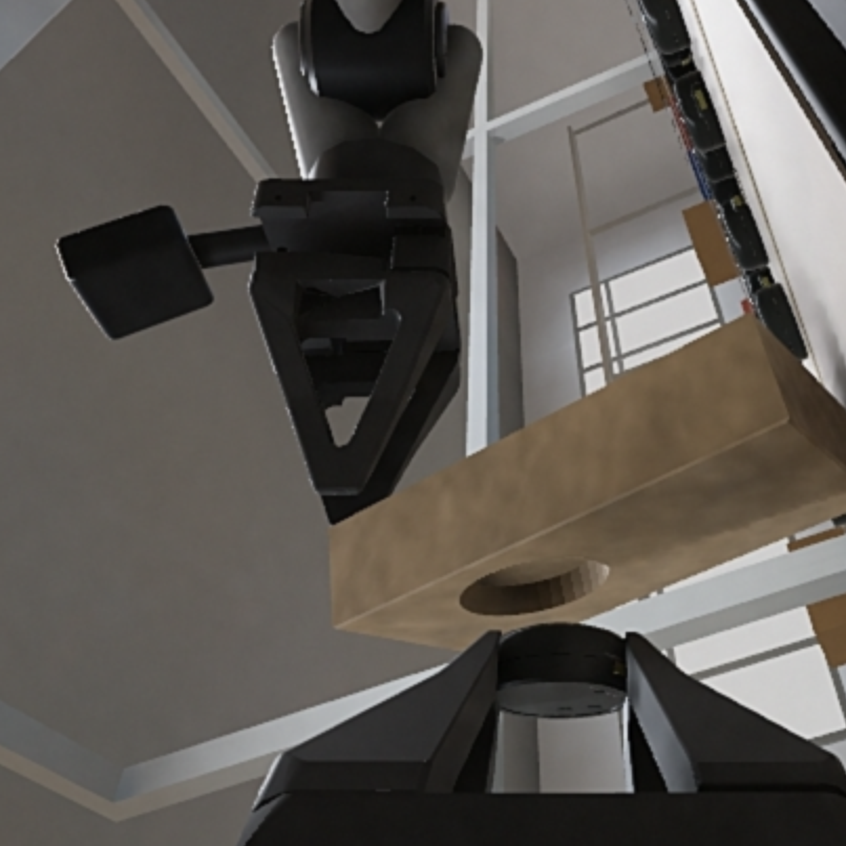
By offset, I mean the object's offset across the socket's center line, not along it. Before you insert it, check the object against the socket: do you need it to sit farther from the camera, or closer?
Farther
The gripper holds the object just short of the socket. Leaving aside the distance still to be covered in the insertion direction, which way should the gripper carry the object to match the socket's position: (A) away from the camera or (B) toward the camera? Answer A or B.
A
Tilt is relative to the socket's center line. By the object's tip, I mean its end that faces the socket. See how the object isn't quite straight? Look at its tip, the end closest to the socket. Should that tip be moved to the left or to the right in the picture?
Left
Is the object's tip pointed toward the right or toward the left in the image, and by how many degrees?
Toward the right, 11°
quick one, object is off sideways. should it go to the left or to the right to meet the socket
to the left
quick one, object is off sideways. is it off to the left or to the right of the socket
to the right
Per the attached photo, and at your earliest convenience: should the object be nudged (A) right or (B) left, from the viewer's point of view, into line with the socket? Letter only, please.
B
